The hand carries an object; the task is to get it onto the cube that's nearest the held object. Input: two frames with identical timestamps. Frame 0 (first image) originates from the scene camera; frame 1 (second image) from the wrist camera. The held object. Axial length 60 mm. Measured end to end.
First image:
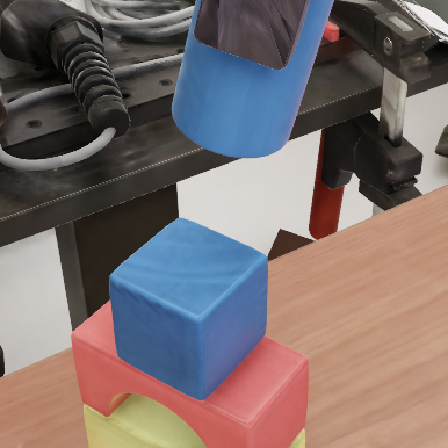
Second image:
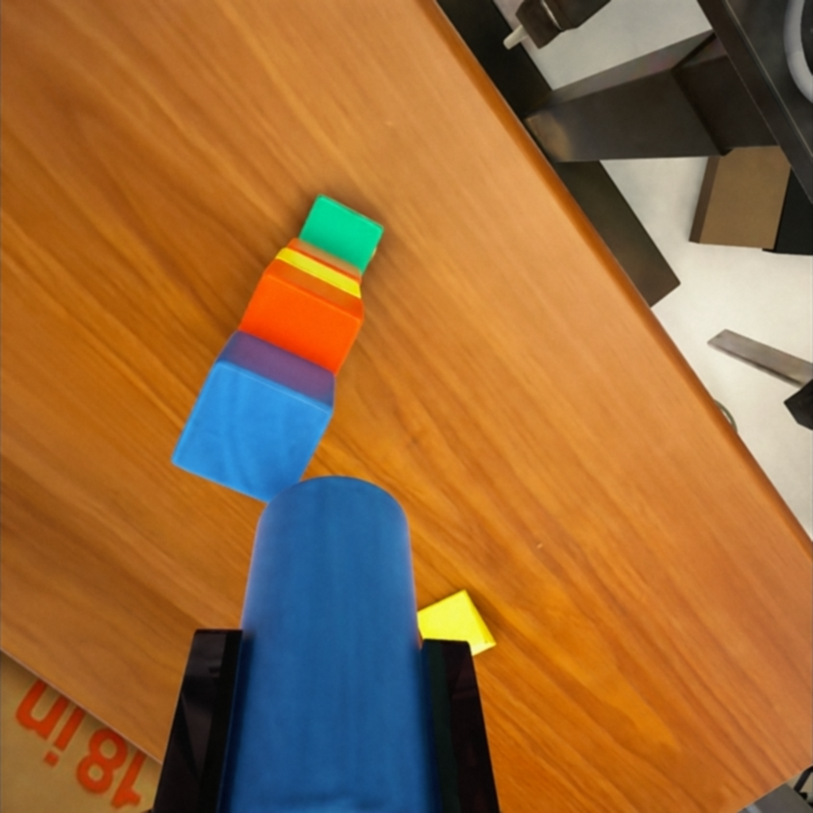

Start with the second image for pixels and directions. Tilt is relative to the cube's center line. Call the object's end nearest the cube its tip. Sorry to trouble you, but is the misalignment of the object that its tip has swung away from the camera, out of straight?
No

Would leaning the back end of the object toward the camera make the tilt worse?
No

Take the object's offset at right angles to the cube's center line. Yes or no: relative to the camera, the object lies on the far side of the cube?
Yes

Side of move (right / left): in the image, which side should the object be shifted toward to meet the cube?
Left

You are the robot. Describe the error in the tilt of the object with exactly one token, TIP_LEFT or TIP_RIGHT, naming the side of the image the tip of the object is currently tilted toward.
TIP_LEFT

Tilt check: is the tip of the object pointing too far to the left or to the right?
left
